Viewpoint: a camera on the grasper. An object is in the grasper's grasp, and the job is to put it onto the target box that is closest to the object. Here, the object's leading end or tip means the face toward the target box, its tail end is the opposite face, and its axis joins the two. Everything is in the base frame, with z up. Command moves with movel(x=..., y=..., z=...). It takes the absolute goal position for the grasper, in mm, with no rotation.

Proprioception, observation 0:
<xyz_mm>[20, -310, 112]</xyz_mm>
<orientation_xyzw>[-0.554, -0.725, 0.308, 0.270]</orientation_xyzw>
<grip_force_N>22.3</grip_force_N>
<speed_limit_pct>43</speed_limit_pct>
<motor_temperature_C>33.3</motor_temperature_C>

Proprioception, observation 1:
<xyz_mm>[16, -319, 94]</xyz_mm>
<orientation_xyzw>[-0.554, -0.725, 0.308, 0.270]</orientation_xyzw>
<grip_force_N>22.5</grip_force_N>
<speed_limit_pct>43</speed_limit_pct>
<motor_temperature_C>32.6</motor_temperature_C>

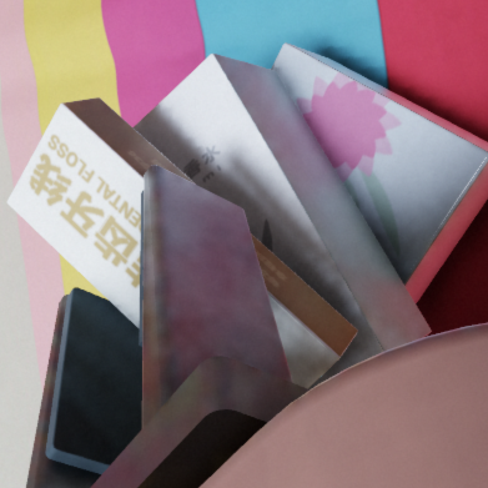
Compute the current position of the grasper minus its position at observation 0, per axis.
[-4, -9, -18]
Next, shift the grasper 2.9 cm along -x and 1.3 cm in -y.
movel(x=-13, y=-332, z=94)
